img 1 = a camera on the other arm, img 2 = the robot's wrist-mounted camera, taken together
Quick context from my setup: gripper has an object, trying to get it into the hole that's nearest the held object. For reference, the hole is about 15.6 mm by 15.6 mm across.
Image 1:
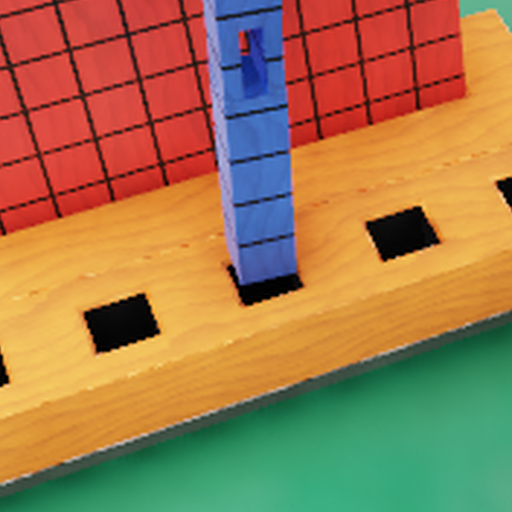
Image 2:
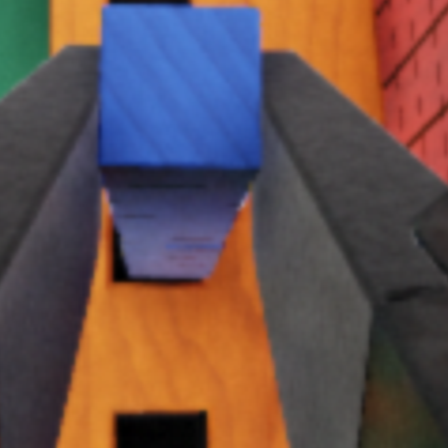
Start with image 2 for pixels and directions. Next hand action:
Swing the object's upper end 4.4° to the right and 4.4° toward the top of the picture, pivoting on its bottom. Roll it 2.4° anticlockwise, as seen from its upper end. Move the object 2.1 mm to the left. Then push it straight in.
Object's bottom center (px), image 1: (261, 259)
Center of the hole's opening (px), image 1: (264, 274)
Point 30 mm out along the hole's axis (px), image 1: (245, 185)
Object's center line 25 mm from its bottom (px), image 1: (256, 188)
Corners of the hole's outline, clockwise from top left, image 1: (223, 262), (286, 242), (307, 285), (242, 306)
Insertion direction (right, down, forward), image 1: [0.00, 0.68, 0.74]
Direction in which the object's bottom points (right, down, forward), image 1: [-0.10, 0.64, 0.76]
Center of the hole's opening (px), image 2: (156, 235)
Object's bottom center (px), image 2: (170, 234)
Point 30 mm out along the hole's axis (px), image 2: (170, 202)
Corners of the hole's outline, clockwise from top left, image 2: (108, 188), (201, 187), (205, 284), (109, 285)
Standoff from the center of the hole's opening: 3.3 mm
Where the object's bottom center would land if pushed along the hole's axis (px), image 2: (168, 237)
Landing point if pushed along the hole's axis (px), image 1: (263, 268)
